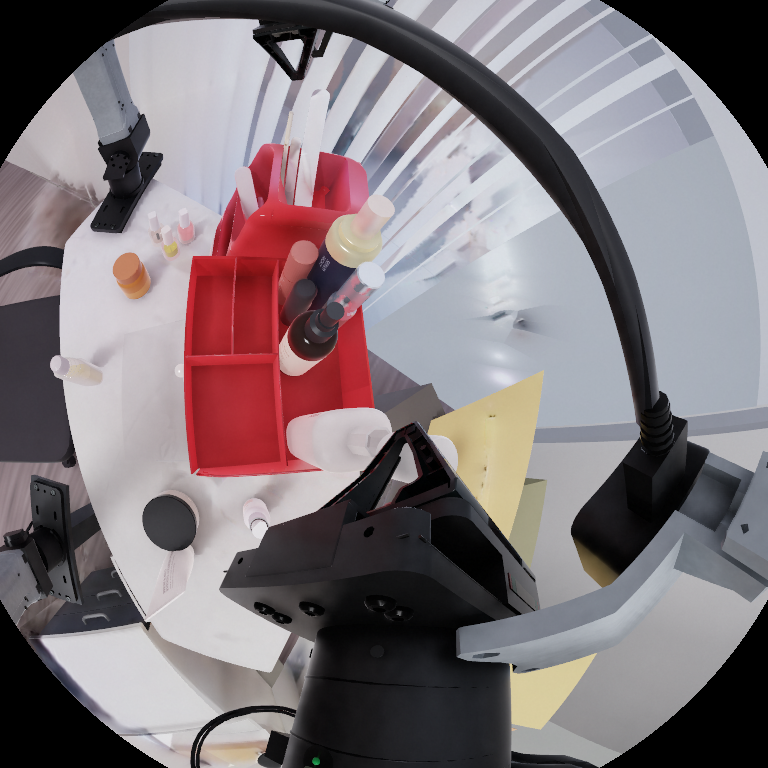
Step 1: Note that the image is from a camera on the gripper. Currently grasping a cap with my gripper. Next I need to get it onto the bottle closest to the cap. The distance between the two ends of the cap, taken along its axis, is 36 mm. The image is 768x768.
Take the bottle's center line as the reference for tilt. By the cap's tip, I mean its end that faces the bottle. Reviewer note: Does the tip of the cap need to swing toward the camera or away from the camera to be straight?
The tip needs to swing 6° away from the camera.
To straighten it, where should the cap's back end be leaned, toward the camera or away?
It should be leaned toward the camera.
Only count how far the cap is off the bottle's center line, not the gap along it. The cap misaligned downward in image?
Yes
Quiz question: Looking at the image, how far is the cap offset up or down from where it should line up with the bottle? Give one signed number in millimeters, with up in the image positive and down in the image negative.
-6.8 mm
